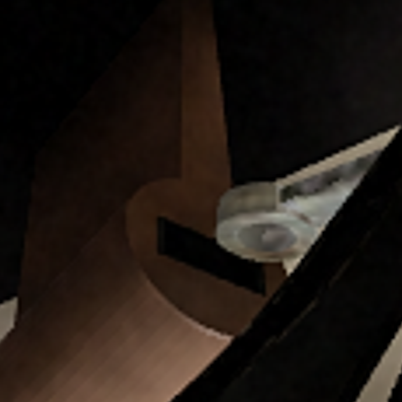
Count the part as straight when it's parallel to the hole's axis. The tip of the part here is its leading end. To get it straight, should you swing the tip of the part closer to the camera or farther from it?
closer
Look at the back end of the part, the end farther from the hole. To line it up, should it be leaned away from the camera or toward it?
Away
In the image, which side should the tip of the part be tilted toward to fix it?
Right
